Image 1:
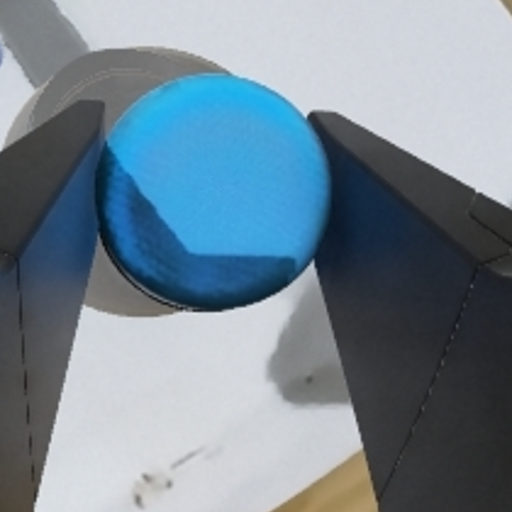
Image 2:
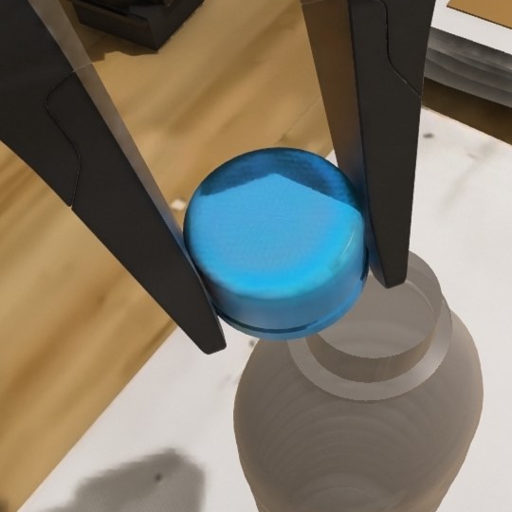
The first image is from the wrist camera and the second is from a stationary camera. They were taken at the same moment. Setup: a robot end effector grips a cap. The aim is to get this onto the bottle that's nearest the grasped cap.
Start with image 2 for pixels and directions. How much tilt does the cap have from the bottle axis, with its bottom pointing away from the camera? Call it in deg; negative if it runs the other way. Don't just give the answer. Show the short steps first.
Bottom at [284, 263]
10 mm back along its center line: [276, 235]
If it were straight, that would be at [279, 231]
The difference has a component of 3.6 px toward the camera
At about 4.52 px/mm, that's 3.6 / 4.52 = 0.8 mm
Its top leans asin(0.8 / 10) = 5° that way, so its bottom points away from the camera
Final answer: +5
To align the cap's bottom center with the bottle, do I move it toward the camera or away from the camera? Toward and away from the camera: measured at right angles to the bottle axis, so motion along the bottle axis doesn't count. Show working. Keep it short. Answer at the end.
Bottom at [284, 263], bottle at [374, 297]
Gap along the axis ≈ 3.1 mm
Pushed straight on, it lands at [286, 272]
Its miss has a component of 31.0 px away from the camera
Scale that way ≈ 4.38 px/mm
Offset = 31.0 / 4.38 = 7.1 mm
Final answer: Toward
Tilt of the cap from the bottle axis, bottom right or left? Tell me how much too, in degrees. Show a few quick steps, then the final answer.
Bottom at [284, 263]
10 mm back along its center line: [276, 235]
If it were straight, that would be at [279, 231]
The difference has a component of 3.1 px left
At about 5.68 px/mm, that's 3.1 / 5.68 = 0.5 mm
Its top leans asin(0.5 / 10) = 3° that way, so its bottom points right
Final answer: Right, 3°
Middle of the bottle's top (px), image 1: [116, 128]
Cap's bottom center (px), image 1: [203, 204]
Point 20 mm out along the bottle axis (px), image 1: [105, 100]
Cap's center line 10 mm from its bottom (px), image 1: [212, 194]
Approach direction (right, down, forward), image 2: [-0.05, 0.52, 0.86]
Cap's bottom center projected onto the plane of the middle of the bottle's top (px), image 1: [202, 206]
